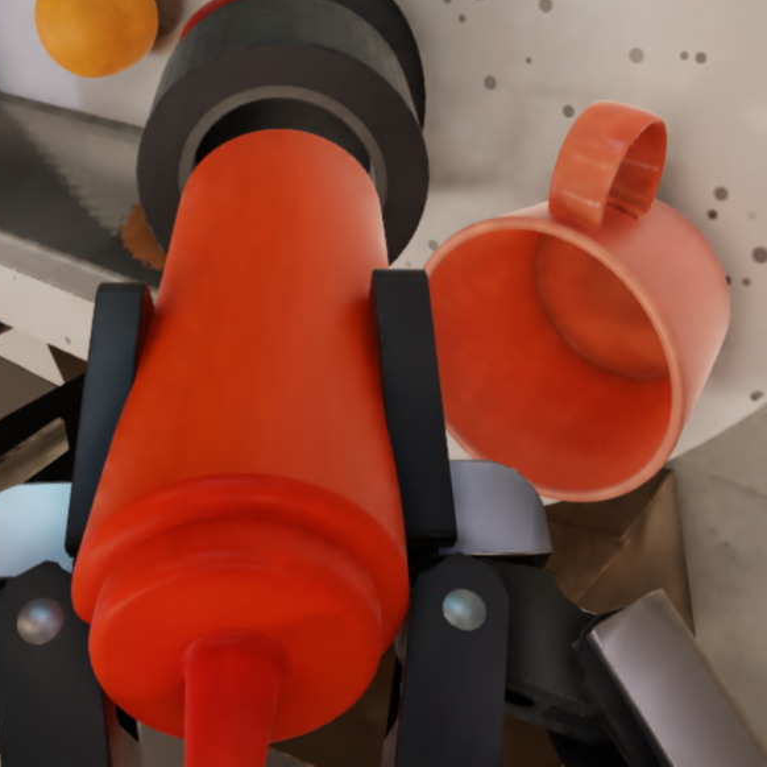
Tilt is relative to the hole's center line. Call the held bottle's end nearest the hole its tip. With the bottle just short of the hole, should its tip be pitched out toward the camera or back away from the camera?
Back away from the camera
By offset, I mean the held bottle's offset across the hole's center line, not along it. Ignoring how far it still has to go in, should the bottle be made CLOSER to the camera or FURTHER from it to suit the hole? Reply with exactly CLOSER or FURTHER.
FURTHER
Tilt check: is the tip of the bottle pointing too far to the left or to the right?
left
